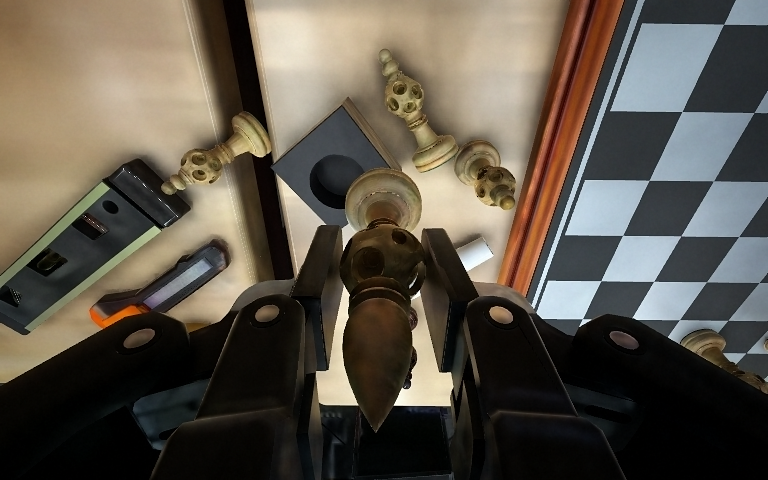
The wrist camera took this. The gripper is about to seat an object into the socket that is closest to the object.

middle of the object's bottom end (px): [383, 202]
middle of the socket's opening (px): [338, 183]
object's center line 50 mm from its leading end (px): [383, 279]
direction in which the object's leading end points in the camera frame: [0.00, -0.53, 0.85]
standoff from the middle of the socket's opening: 53 mm
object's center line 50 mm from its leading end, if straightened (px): [382, 279]
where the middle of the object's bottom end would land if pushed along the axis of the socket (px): [383, 162]
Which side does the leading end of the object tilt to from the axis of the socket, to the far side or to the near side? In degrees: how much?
0°
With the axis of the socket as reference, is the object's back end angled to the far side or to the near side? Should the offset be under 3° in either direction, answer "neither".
neither
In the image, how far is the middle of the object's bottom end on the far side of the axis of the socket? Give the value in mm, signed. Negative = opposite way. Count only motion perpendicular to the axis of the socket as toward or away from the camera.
-18
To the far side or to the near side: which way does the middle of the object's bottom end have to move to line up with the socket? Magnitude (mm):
far side, 18 mm
